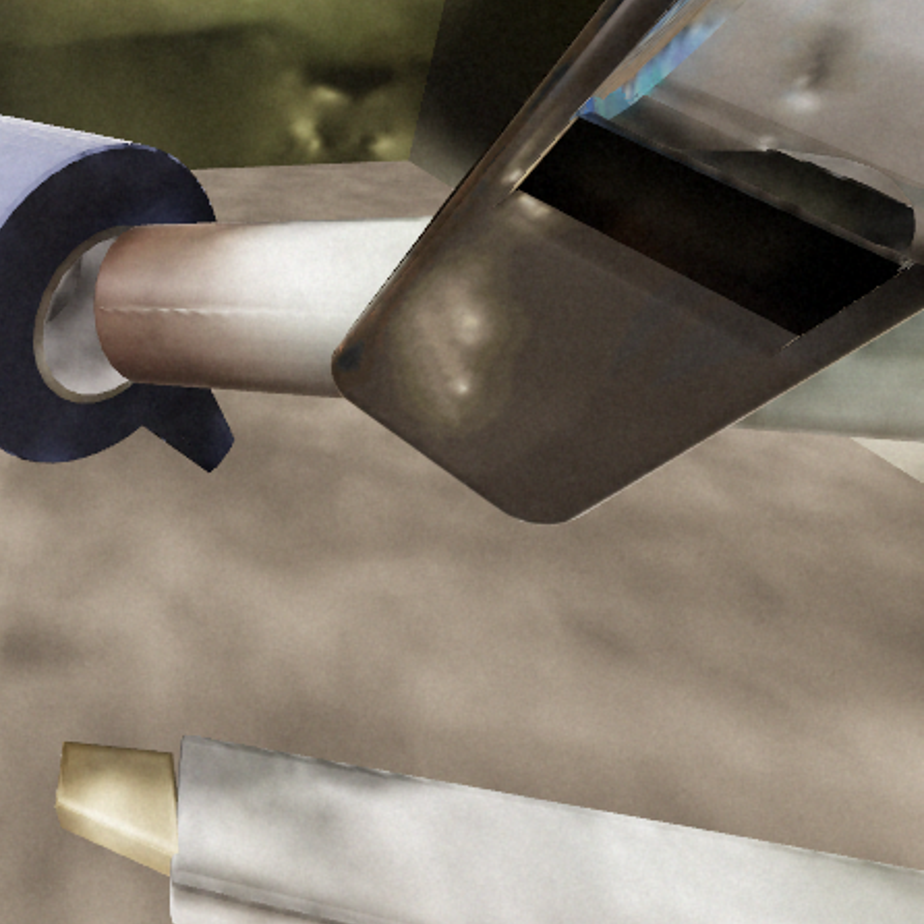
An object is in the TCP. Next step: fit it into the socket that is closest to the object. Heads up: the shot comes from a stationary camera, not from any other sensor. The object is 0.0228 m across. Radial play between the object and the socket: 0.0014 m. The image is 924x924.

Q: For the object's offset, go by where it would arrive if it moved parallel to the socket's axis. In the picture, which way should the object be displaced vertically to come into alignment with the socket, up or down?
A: Down
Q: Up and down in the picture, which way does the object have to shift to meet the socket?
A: Down
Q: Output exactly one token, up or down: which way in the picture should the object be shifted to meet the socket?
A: down
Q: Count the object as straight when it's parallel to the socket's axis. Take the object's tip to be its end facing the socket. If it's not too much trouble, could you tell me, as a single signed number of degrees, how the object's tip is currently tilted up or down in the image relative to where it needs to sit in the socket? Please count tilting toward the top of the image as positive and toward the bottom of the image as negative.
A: -19.0°
